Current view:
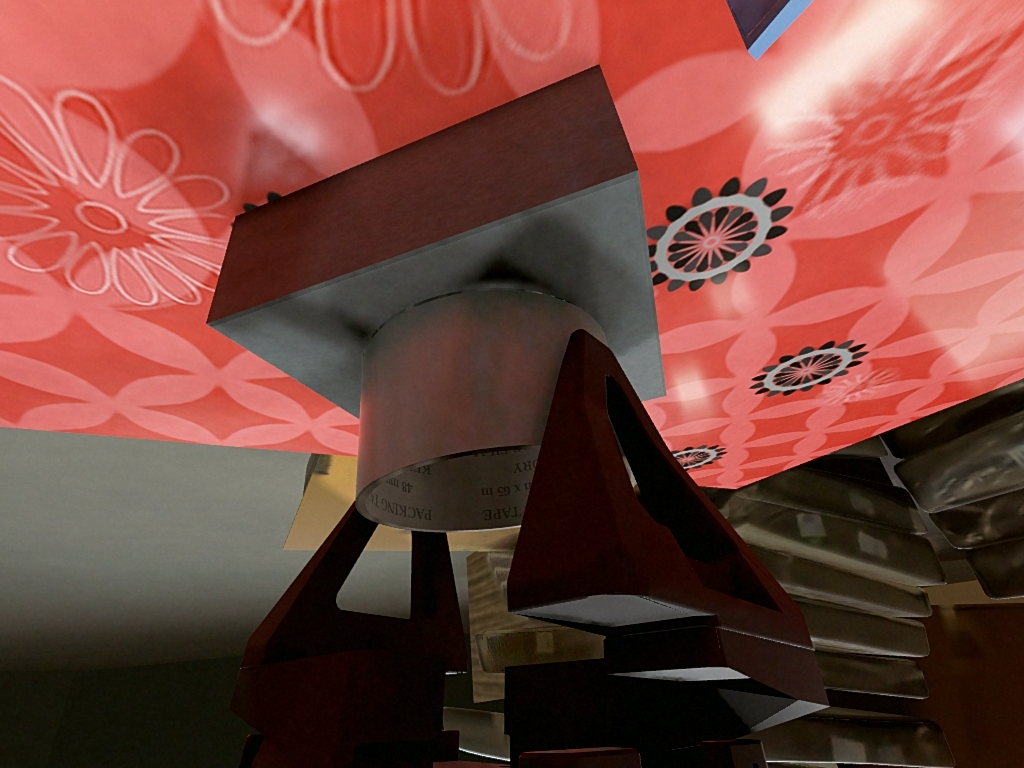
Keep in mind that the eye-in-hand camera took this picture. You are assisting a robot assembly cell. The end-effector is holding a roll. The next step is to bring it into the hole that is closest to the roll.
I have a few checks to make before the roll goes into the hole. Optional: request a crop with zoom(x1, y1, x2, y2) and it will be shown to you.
zoom(170, 150, 700, 680)
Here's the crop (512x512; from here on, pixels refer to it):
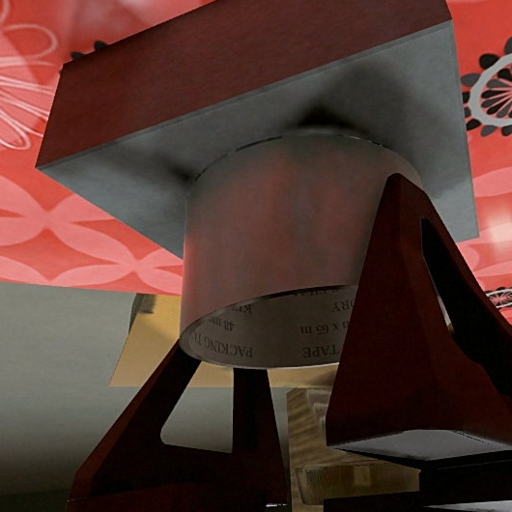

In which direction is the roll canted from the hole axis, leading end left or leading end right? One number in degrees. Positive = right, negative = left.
-1

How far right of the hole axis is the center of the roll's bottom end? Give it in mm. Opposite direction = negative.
0.4

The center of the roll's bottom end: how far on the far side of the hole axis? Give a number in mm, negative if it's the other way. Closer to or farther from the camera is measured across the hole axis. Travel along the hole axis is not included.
-3.5
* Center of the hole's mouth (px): (305, 211)
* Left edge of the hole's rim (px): (189, 221)
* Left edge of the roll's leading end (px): (190, 224)
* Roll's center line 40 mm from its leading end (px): (318, 321)
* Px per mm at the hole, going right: 2.7
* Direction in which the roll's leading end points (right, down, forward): [-0.11, -0.87, 0.49]
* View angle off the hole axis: 58 deg
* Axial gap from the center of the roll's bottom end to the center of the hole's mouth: 3.0 mm
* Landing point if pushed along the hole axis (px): (306, 205)
